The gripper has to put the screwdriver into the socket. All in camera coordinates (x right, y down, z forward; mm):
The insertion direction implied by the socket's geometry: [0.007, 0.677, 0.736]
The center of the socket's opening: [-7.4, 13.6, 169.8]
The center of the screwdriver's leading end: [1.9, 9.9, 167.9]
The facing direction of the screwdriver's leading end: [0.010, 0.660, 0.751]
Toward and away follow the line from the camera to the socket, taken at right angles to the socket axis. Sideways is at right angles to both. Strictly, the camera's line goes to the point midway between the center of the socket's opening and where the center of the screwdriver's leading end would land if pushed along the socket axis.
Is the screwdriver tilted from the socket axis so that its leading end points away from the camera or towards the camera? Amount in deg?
away, 1 degree
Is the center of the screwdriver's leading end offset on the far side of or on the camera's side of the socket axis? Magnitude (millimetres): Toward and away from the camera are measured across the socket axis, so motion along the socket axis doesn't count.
far side, 1.1 mm
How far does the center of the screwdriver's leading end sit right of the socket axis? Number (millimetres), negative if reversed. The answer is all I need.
9.4
